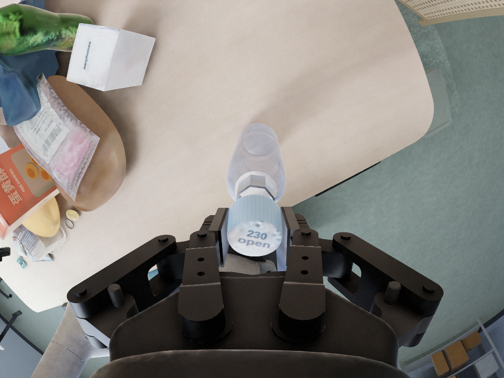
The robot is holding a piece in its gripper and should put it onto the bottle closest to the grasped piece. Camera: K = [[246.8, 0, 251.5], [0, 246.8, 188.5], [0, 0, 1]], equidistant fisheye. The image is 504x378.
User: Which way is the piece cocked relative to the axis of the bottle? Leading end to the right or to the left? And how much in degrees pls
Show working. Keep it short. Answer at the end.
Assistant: Leading end at (254, 214)
20 mm back along its center line: (254, 236)
If it were straight, that would be at (253, 232)
The difference has a component of 1.0 px to the right
At about 1.72 px/mm, that's 1.0 / 1.72 = 0.6 mm
Its tail end leans asin(0.6 / 20) = 2° that way, so its leading end points to the left
Answer: 2° left

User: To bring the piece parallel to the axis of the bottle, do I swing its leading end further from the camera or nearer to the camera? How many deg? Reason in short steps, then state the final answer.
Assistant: Leading end at (254, 214)
20 mm back along its center line: (254, 236)
If it were straight, that would be at (253, 232)
The difference has a component of 4.4 px further from the camera
At about 1.37 px/mm, that's 4.4 / 1.37 = 3.2 mm
Its tail end leans asin(3.2 / 20) = 9° that way, so its leading end points nearer to the camera
Answer: 9° further

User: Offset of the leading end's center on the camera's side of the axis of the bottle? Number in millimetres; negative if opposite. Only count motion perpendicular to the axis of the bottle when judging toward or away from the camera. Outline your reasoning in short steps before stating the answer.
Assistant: Leading end at (254, 214), bottle at (255, 202)
Gap along the axis ≈ 15.4 mm
Pushed straight on, it lands at (255, 202)
Its miss has a component of 0.0 px nearer to the camera
Scale that way ≈ 1.24 px/mm
Offset = 0.0 / 1.24 = 0.0 mm
Answer: 0.0

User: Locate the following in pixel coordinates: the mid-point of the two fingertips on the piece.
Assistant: (254, 225)

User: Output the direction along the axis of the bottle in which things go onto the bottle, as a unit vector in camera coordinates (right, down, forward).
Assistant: [0.04, -0.44, 0.90]

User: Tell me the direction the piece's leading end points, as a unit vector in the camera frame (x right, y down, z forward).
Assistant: [0.01, -0.58, 0.81]

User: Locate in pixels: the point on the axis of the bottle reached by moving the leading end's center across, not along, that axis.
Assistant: (254, 214)
